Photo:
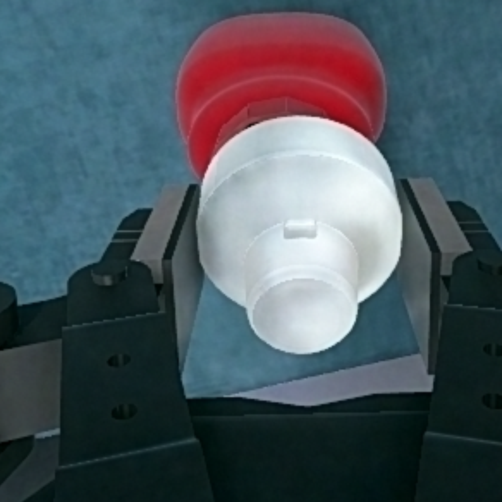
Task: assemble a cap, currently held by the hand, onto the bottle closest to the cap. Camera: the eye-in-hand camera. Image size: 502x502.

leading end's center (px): (298, 199)
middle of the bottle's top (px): (281, 183)
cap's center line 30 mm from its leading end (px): (301, 295)
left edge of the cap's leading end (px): (201, 201)
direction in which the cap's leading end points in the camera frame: [-0.02, -0.48, 0.88]
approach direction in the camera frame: [-0.02, -0.28, 0.96]
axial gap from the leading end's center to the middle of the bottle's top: 17.3 mm
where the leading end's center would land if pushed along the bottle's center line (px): (296, 170)
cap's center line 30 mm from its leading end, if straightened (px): (301, 265)
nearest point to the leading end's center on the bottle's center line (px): (280, 213)
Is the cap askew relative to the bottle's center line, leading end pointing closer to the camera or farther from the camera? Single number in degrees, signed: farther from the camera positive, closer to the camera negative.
-12.3
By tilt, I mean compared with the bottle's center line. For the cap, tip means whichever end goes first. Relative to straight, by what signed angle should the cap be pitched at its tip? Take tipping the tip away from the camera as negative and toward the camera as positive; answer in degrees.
-12.3°
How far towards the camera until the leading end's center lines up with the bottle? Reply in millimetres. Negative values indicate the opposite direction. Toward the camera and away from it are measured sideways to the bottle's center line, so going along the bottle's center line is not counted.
-3.1
